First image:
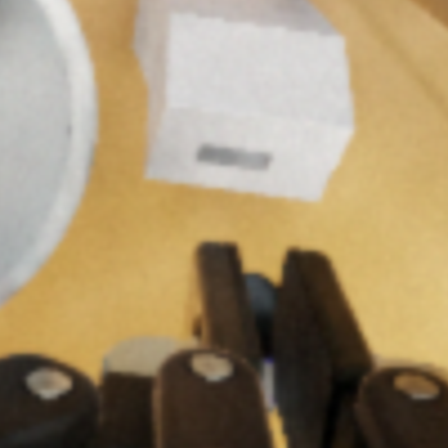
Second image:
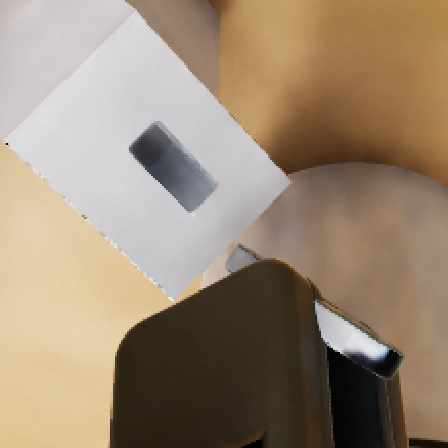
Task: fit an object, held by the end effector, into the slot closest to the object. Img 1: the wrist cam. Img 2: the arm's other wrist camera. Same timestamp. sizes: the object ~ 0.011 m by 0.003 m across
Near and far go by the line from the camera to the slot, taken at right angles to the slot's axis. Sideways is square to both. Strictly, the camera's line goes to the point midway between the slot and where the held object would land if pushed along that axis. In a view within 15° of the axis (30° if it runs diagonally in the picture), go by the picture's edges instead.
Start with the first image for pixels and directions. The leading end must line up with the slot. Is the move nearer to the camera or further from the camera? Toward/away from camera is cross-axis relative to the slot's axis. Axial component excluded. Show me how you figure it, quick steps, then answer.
The first image: leading end at (249, 275), slot at (233, 157)
The second image: leading end at (247, 263), slot at (174, 167)
Let g be the gap along the axis, d the offset away from the first image's camera, and s the offset to the right in the first image
s ≈ 2.1 mm
In the first image it looks 19.2 mm out along the axis: 0.78 g + 0.62 d = 19.2
In the second image it looks 2.3 mm across the axis (down is positive): -0.98 d + 0.21 s = 2.3
Solving: g = 26.1 mm, d = -1.9 mm
Final answer: further
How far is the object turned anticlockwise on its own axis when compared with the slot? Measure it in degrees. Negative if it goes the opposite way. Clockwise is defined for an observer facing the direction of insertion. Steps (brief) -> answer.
Across its leading end, its midline runs from (226, 273) to (273, 277)
Matched to the slot, that would run from (226, 271) to (272, 279)
So it's rolled about 11° anticlockwise
Final answer: 11
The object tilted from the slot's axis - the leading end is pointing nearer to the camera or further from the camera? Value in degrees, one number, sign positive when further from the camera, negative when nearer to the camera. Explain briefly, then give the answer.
Leading end at (249, 275)
10 mm back along its center line: (247, 331)
If it were straight, that would be at (251, 329)
The difference has a component of 2.4 px further from the camera
At about 3.22 px/mm, that's 2.4 / 3.22 = 0.7 mm
Its rear end leans asin(0.7 / 10) = 4° that way, so its leading end points nearer to the camera
Final answer: -4
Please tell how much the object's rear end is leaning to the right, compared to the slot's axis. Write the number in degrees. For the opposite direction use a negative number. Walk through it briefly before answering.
Leading end at (249, 275)
10 mm back along its center line: (247, 331)
If it were straight, that would be at (251, 329)
The difference has a component of 4.2 px to the left
At about 6.41 px/mm, that's 4.2 / 6.41 = 0.7 mm
Its rear end leans asin(0.7 / 10) = 4° that way, so its leading end points to the right
Final answer: -4
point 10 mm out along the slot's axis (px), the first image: (234, 202)
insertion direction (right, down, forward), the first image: [0.05, -0.76, 0.65]
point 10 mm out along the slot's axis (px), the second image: (208, 198)
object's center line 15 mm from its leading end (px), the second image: (327, 320)
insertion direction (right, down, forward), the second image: [-0.46, -0.33, 0.82]
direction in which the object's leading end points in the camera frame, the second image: [-0.55, -0.29, 0.79]
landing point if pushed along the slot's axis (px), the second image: (153, 173)
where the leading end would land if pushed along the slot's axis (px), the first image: (245, 151)
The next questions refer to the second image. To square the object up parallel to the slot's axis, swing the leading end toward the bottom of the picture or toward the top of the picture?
up
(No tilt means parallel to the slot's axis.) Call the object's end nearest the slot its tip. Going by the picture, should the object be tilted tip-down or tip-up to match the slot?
tip-up
